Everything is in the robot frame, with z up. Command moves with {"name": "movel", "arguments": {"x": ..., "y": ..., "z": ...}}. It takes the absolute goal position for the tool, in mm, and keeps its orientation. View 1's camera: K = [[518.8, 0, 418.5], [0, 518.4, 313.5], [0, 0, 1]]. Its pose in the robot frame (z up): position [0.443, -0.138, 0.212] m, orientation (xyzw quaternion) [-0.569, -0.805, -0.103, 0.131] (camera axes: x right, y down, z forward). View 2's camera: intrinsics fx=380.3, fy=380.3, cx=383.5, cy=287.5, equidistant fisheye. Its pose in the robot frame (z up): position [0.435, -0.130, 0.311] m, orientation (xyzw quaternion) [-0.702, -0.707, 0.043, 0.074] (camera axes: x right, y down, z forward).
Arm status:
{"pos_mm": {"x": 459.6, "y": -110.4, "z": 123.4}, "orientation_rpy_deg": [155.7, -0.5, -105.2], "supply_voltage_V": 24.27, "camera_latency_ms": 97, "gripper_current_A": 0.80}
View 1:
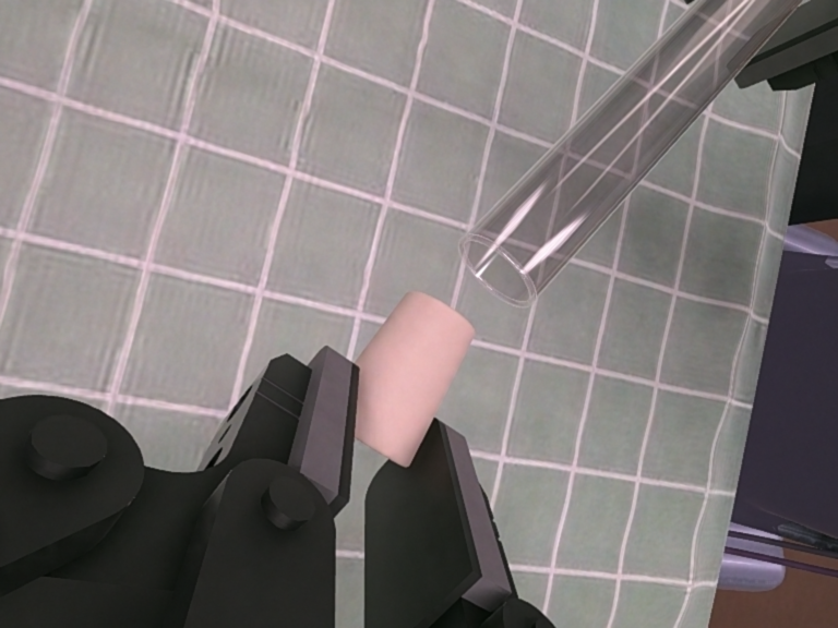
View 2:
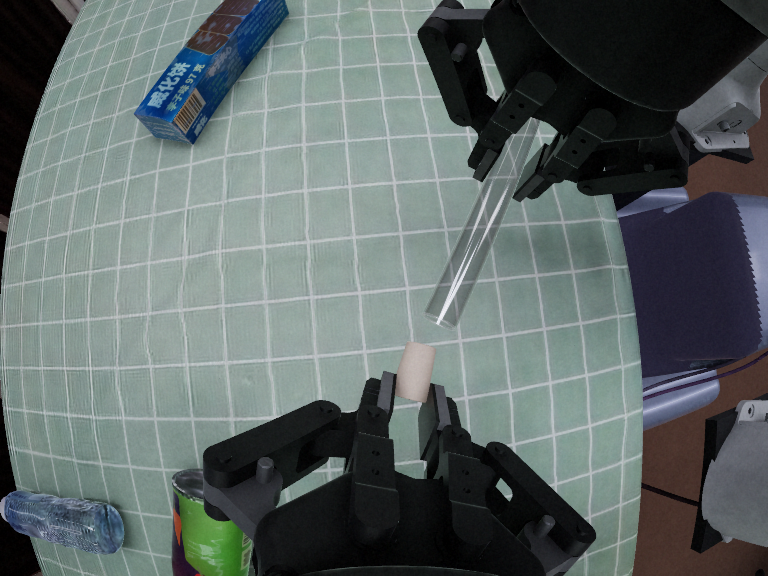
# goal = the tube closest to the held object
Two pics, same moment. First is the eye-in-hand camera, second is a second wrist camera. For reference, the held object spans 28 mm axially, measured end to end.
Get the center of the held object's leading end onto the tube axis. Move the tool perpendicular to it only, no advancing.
{"name": "movel", "arguments": {"x": 461.0, "y": -107.7, "z": 121.3}}
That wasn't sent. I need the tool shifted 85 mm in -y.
{"name": "movel", "arguments": {"x": 459.6, "y": -195.4, "z": 123.4}}
